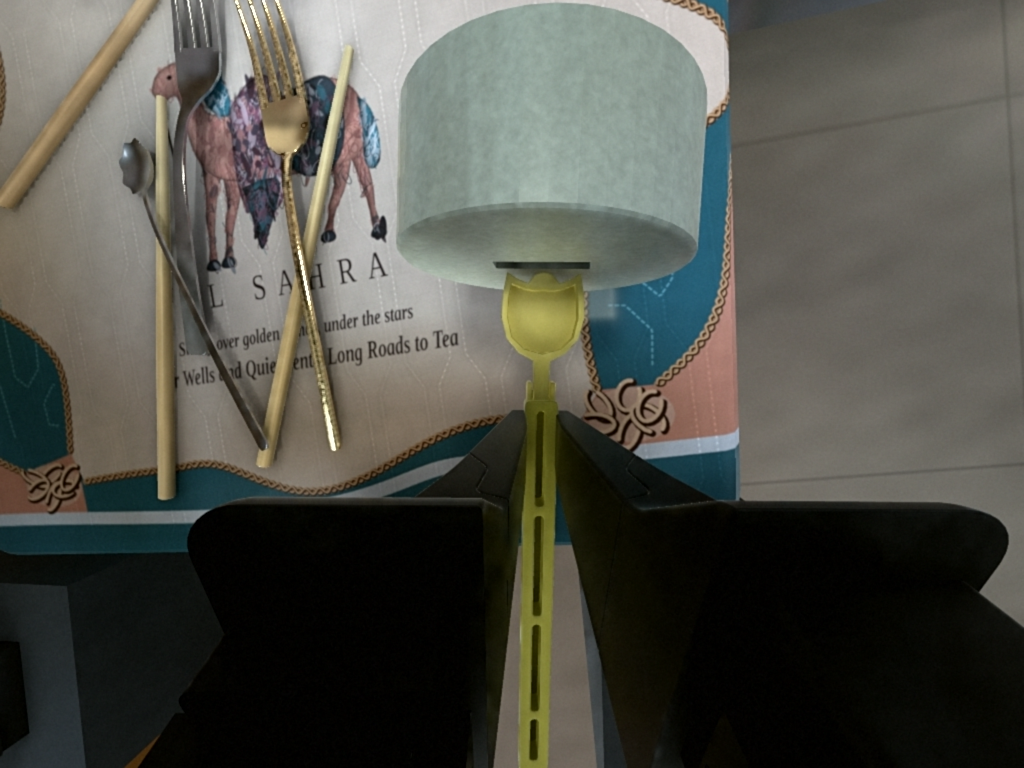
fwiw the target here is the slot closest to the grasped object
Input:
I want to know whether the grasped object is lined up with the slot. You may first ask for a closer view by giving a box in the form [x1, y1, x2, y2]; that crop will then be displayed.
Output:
[320, 220, 720, 620]
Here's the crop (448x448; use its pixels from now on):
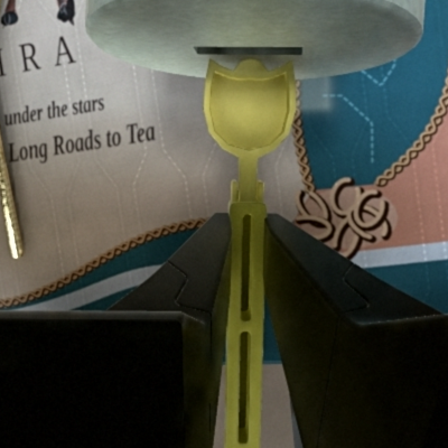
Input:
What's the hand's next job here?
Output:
Tilt the grasped object's rear end 4° toward the viewer, pivoting on its leading end. Turn it 8° anticlockwise, as seen from its rear end. Shift the grasped object 5 mm toward the viewer. Then slide it straight in.
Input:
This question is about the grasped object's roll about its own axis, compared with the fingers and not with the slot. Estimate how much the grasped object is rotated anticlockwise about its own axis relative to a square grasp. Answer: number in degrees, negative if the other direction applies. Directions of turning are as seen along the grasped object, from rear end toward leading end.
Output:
-1
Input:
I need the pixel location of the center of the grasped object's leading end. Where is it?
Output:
(250, 60)
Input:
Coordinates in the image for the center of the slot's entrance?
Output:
(248, 50)
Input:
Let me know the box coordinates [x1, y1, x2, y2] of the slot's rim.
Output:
[192, 46, 304, 55]
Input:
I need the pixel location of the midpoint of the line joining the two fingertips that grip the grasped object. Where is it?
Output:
(241, 231)
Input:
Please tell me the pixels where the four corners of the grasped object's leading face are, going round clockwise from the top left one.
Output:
(208, 57), (293, 59), (289, 62), (208, 61)
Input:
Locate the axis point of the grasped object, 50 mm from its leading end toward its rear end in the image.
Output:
(245, 256)
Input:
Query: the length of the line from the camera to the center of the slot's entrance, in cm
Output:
10.1 cm
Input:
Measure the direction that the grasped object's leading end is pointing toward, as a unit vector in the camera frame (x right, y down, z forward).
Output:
[0.01, -0.99, -0.13]
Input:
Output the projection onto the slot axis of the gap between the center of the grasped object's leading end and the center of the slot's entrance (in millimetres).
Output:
1 mm
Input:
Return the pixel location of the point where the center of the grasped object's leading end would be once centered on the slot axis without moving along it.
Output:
(248, 55)
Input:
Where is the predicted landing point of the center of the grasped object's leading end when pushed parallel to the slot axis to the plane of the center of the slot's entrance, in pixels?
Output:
(250, 56)
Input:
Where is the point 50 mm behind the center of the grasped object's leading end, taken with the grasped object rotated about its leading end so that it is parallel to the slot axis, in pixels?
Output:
(241, 260)
